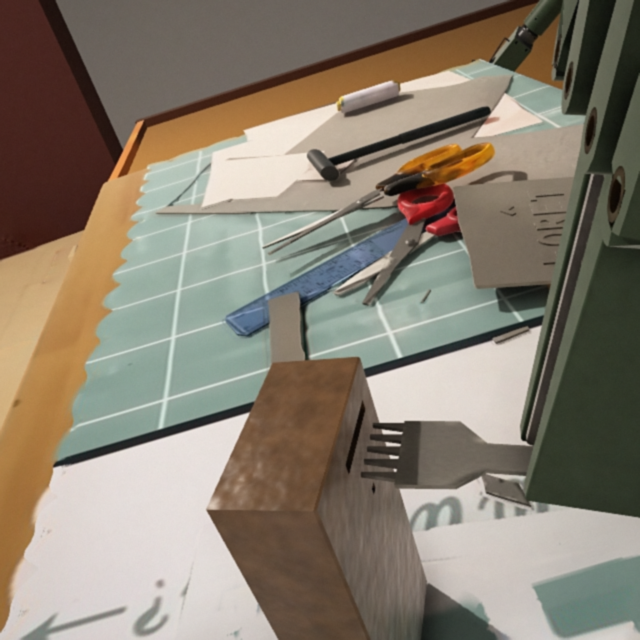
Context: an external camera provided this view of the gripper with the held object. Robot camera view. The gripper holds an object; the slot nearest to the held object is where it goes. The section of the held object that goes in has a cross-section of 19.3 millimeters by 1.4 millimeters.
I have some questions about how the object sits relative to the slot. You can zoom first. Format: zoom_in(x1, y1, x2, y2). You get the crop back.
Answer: zoom_in(260, 270, 570, 580)
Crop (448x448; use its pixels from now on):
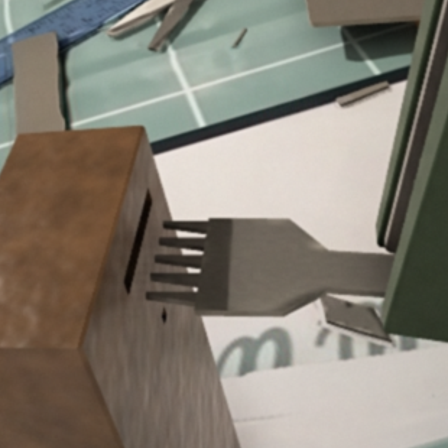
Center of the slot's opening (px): [138, 239]
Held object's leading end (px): [152, 258]
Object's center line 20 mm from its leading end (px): [278, 266]
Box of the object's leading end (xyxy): [145, 220, 160, 300]
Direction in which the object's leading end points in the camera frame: [-0.97, -0.01, 0.25]
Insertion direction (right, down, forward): [-0.94, 0.09, 0.34]
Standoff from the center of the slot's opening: 1.5 mm
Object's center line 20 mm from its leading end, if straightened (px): [277, 256]
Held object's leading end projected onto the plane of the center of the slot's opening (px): [143, 259]
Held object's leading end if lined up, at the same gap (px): [147, 238]
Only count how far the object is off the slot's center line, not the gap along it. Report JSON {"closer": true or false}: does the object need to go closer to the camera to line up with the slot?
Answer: {"closer": true}
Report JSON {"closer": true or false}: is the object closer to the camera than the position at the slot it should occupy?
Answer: {"closer": false}
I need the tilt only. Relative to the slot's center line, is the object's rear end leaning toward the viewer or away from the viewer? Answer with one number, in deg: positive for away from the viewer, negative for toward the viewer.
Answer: 6.5
